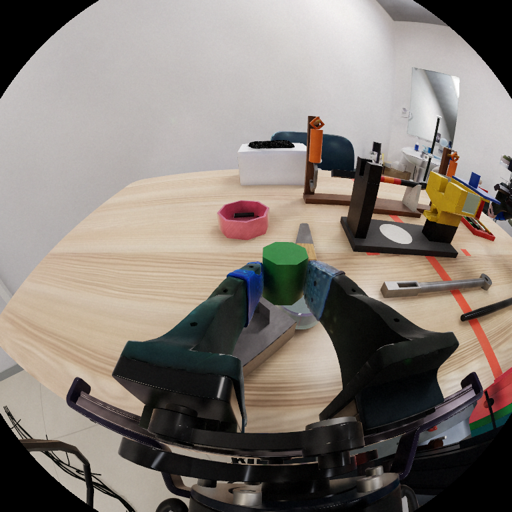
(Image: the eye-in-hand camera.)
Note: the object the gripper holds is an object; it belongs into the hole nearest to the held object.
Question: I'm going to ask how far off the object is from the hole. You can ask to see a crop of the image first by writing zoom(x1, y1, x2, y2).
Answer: zoom(180, 180, 370, 370)
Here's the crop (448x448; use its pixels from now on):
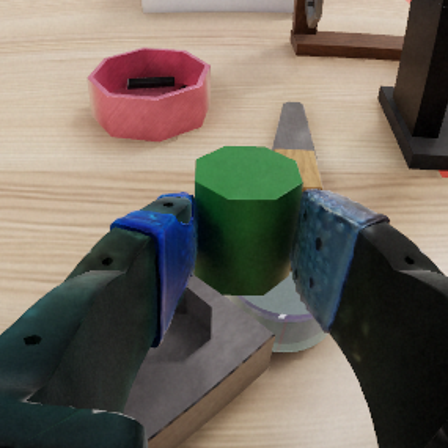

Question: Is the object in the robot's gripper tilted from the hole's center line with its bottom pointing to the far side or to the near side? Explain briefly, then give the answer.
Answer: If it were straight, the object would be seen about 42° from end-on
It's seen about 49° from end-on
Its tail end leans 49 - 42 = 7° to the far side, so its bottom points to the near side
=> Near side

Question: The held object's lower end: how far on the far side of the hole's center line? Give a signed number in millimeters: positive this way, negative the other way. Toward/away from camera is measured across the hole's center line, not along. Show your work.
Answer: Bottom at (240, 263), hole at (164, 321)
Gap along the axis ≈ 29.8 mm
Pushed straight in, it lands at (234, 328)
Its miss has a component of 6.9 px to the near side
Scale that way ≈ 2.66 px/mm
Offset = 6.9 / 2.66 = 2.6 mm
=> -2.6
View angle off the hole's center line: 35 degrees
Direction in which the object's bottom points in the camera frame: [0.01, 0.85, 0.52]
